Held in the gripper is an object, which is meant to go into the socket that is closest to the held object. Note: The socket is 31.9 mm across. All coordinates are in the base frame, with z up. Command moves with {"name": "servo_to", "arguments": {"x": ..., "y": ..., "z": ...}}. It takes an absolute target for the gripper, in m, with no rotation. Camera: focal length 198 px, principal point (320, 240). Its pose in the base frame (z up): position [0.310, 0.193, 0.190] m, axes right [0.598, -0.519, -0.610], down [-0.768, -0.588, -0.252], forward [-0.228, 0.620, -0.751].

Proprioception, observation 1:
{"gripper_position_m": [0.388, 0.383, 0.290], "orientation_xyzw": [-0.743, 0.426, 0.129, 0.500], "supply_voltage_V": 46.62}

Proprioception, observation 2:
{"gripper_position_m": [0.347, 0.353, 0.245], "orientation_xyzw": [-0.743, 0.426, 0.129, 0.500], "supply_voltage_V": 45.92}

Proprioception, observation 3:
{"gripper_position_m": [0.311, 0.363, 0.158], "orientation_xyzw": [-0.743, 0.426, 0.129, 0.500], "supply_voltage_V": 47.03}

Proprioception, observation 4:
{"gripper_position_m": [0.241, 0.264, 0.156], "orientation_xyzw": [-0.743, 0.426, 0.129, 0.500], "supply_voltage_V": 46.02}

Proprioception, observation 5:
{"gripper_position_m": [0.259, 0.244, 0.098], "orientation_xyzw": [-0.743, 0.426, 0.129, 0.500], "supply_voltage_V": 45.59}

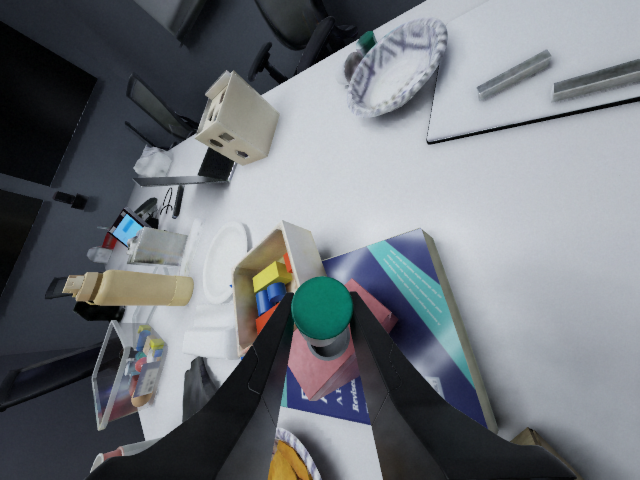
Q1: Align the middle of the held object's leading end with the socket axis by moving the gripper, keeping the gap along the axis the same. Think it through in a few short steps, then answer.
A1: Now at [0.259, 0.244, 0.098]
Move by [0.000, -0.002, 0.000]
x: 0.259 + 0.000 = 0.259
y: 0.244 - 0.002 = 0.242
z: 0.098 + 0.000 = 0.098
Answer: {"name": "servo_to", "arguments": {"x": 0.259, "y": 0.242, "z": 0.098}}
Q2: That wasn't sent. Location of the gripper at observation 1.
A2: [0.388, 0.383, 0.290]
